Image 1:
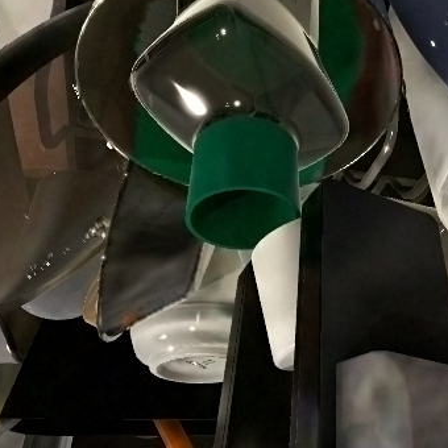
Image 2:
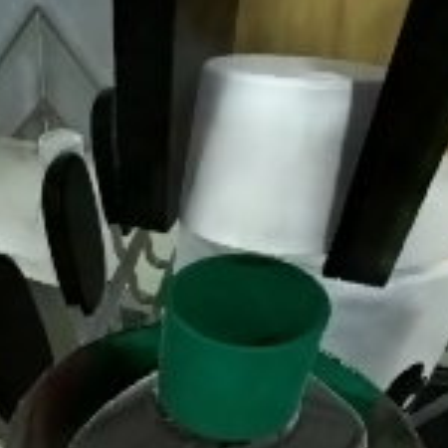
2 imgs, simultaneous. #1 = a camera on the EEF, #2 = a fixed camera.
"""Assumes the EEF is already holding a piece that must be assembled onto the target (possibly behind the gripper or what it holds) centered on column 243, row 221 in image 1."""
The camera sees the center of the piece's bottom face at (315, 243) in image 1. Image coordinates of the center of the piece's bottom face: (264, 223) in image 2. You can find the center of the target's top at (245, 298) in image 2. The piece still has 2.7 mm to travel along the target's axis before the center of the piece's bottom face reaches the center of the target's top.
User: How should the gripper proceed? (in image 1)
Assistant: Tilt the piece's rear end 12° left and 5° to the near side, pivoting on its leading end. Move the piece 12.6 mm left and 3.7 mm to the near side. Then slide it straight on.
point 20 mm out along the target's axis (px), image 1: (239, 337)
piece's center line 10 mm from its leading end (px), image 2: (284, 142)
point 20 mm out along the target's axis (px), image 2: (281, 132)
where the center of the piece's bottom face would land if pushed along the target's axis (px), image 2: (260, 242)
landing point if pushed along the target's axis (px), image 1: (314, 230)

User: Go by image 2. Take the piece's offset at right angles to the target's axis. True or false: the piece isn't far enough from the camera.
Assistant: False
